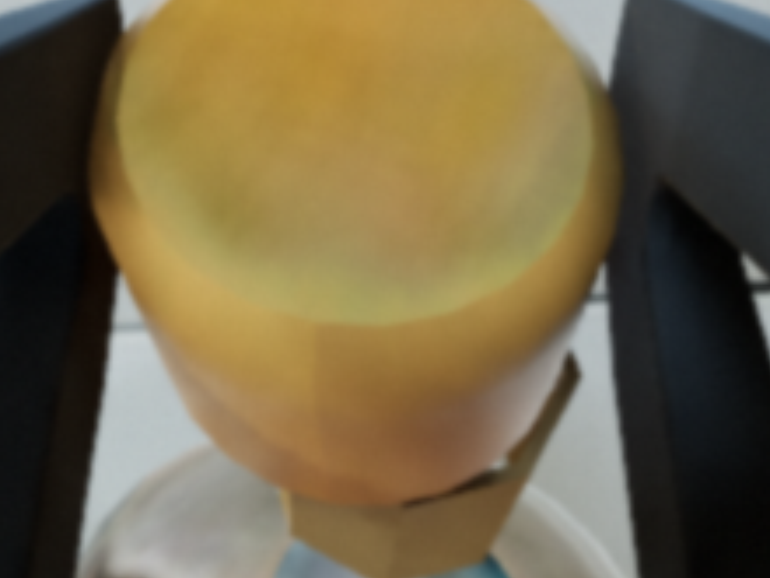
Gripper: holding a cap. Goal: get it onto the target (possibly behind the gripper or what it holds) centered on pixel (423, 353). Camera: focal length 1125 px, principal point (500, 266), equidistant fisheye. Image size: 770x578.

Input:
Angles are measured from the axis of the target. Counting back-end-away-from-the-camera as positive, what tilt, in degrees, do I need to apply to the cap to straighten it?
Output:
5 degrees

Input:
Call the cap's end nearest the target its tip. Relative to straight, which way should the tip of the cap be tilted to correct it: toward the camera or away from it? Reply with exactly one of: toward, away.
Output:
toward

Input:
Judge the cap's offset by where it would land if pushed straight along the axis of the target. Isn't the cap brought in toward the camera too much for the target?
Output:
Yes

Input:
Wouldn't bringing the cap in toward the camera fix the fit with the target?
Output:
No

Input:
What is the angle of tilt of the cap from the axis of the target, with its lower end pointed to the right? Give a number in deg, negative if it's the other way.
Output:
0
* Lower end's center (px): (360, 305)
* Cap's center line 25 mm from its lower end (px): (378, 139)
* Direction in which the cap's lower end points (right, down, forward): [-0.15, 0.44, 0.88]
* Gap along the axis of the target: 7.6 mm
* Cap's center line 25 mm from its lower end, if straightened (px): (386, 110)
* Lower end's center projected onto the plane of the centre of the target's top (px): (355, 348)
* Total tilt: 5°
